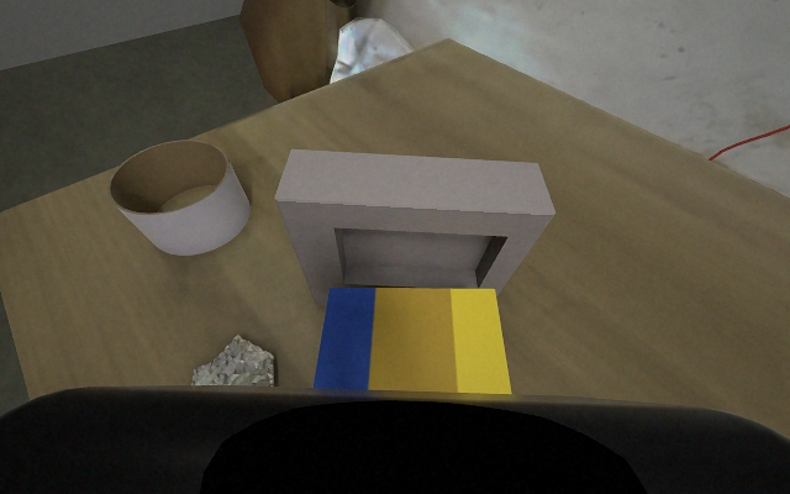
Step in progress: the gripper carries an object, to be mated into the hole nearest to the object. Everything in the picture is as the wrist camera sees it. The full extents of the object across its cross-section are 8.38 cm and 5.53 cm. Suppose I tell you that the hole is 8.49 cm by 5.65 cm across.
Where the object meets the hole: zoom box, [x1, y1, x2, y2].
[230, 100, 590, 460]
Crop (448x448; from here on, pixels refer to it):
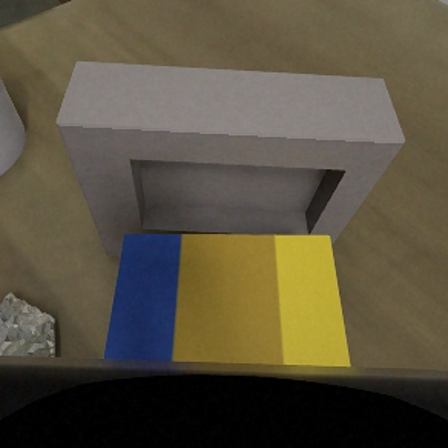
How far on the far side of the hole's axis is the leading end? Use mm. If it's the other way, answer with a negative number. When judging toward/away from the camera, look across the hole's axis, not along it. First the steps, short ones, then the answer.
Leading end at (226, 261), hole at (231, 203)
Gap along the axis ≈ 18.3 mm
Pushed straight in, it lands at (226, 226)
Its miss has a component of 22.8 px to the far side
Scale that way ≈ 1.08 px/mm
Offset = 22.8 / 1.08 = 21.1 mm
So: +21.1
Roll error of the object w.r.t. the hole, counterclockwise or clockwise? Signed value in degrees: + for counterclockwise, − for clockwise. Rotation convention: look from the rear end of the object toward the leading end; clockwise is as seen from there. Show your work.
Across its leading end, its midline runs from (137, 259) to (317, 262)
Matched to the hole, that would run from (136, 256) to (315, 265)
So it's rolled about 6° counterclockwise
So: +6
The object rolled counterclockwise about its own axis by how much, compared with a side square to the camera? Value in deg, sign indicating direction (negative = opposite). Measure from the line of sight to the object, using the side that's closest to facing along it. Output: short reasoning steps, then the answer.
Across its leading end, its midline runs from (137, 259) to (317, 262)
Square to the camera, that would run from (137, 259) to (316, 262)
So it's rolled about 1° counterclockwise
So: +1
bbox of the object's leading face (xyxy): [124, 233, 330, 282]
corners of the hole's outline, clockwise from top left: (129, 159), (346, 170), (308, 236), (142, 229)
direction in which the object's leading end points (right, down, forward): [0.04, -0.83, 0.56]
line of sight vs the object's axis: 68°
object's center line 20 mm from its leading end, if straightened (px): (226, 303)
